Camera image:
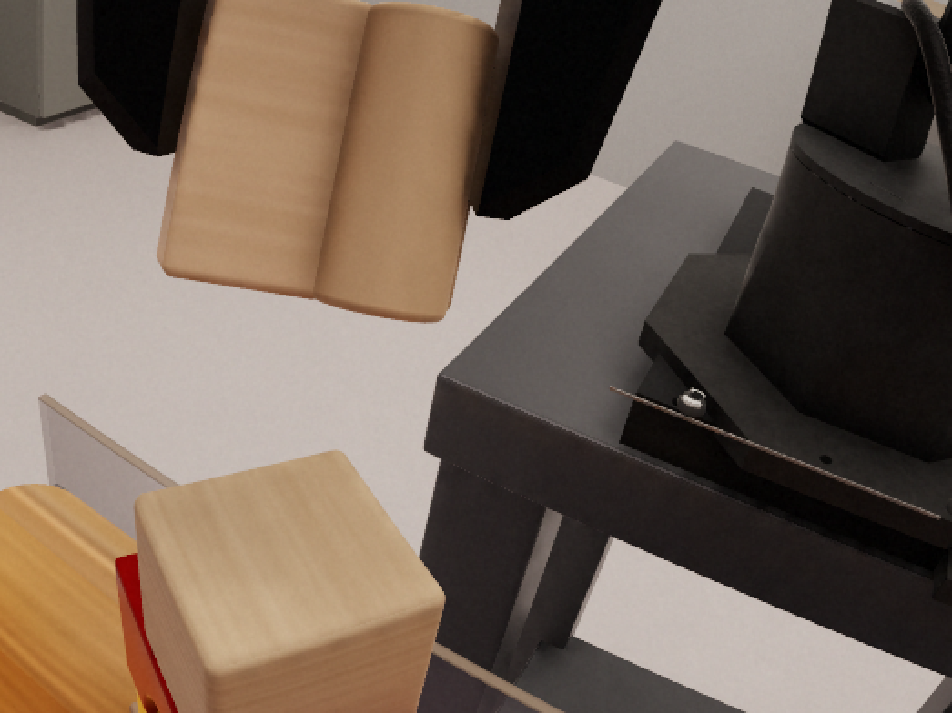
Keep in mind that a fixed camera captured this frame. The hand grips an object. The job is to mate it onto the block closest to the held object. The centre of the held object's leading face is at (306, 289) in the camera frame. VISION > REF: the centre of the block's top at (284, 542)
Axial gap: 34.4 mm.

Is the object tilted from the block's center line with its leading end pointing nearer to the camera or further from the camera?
Nearer
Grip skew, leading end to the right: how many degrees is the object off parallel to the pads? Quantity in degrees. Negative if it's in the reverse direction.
0
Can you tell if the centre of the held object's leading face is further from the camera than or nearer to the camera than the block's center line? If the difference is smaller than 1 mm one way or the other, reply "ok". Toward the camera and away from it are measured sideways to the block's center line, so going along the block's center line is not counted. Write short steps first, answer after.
Leading end at (306, 289), block at (284, 542)
Gap along the axis ≈ 34.4 mm
Pushed straight on, it lands at (284, 540)
Its miss has a component of 2.1 px further from the camera
Scale that way ≈ 6.05 px/mm
Offset = 2.1 / 6.05 = 0.3 mm
Answer: ok
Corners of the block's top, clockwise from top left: (131, 489), (342, 442), (452, 594), (210, 669)
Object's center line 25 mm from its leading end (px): (356, 34)
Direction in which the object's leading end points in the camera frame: [-0.19, 0.98, 0.08]
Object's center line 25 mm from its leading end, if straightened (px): (333, 34)
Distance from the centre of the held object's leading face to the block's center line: 0.4 mm
